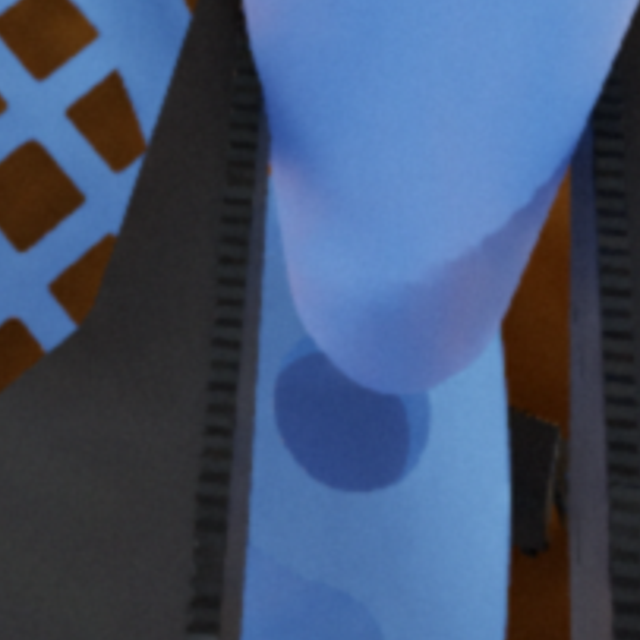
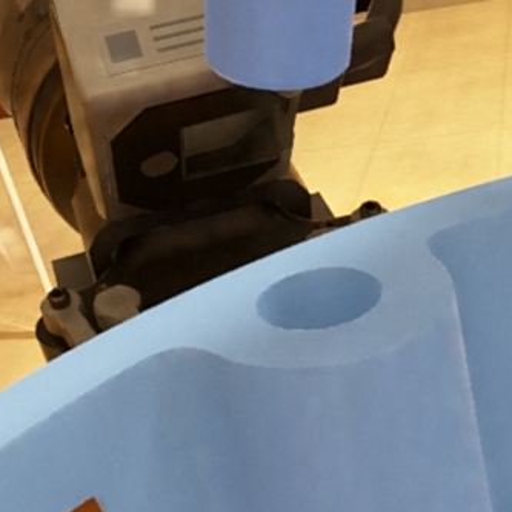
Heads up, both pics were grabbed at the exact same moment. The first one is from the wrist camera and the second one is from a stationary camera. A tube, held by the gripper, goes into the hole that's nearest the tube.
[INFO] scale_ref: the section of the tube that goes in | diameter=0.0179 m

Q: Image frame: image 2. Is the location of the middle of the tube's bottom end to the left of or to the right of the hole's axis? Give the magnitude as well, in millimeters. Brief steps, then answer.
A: Leading end at [276, 65], hole at [318, 297]
Gap along the axis ≈ 33.6 mm
Pushed straight in, it lands at [311, 305]
Its miss has a component of 8.3 px to the left
Scale that way ≈ 6.84 px/mm
Offset = 8.3 / 6.84 = 1.2 mm
Answer: 1.2 mm left

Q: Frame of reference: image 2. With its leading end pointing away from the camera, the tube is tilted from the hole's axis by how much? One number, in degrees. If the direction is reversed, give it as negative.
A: 5

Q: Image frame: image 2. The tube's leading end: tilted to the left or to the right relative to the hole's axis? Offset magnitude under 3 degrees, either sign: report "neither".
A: left

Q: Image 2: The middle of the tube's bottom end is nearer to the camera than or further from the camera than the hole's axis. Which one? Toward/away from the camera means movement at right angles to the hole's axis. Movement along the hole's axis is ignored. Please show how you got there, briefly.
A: Image 2: leading end at [276, 65], hole at [318, 297]
Image 1: leading end at [394, 303], hole at [351, 405]
Let g be the gap along the axis, d the offset away from image 2's camera, and s the offset to the right in image 2
s ≈ -1.2 mm
In image 2 it looks 28.8 mm out along the axis: 0.89 g + 0.46 d = 28.8
In image 1 it looks -2.3 mm across the axis (right is positive): 0.99 d + 0.1 s = -2.3
Solving: g = 33.5 mm, d = -2.2 mm
Answer: nearer

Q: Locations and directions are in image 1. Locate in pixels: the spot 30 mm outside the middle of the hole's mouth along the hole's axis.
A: [400, 335]

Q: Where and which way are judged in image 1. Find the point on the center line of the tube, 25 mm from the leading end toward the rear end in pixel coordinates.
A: [399, 258]

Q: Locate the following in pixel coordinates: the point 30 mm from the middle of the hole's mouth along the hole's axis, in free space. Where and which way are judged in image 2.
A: [289, 88]

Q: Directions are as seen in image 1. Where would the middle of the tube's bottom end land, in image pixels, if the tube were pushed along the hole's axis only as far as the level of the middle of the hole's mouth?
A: [341, 385]
